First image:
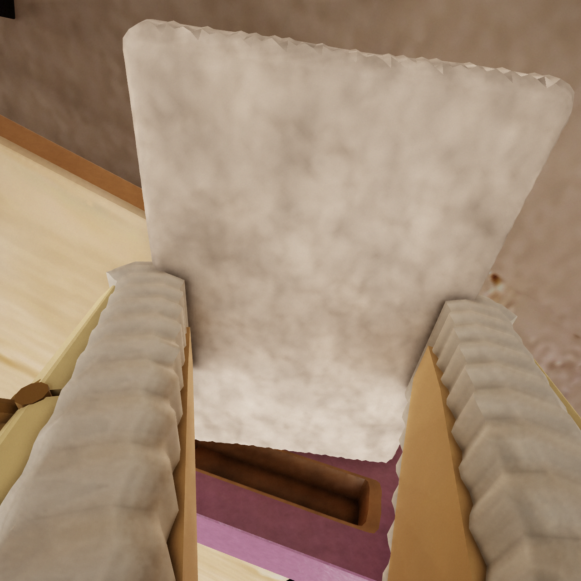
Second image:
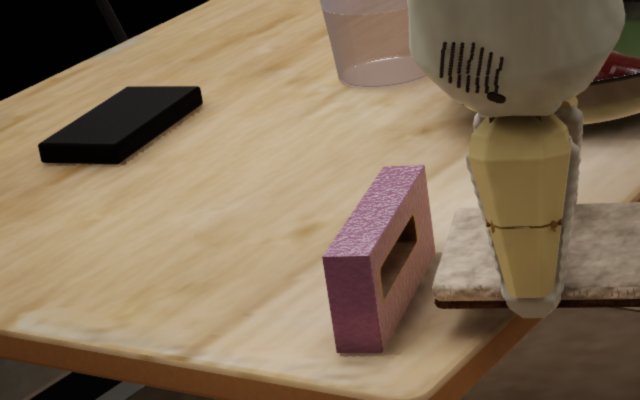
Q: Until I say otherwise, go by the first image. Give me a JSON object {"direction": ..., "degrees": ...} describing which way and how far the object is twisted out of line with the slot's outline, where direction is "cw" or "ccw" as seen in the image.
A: {"direction": "ccw", "degrees": 11.8}
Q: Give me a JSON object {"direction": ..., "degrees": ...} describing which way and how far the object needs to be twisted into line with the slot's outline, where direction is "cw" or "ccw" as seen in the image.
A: {"direction": "cw", "degrees": 11.8}
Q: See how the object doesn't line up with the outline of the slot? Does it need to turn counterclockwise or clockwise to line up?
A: clockwise
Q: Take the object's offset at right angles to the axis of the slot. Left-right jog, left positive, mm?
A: 2.4 mm
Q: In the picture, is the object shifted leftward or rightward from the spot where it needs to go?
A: It's shifted rightward.
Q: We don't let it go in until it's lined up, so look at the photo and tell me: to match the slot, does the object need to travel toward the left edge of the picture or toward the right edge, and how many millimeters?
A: Toward the left edge, 2.4 mm
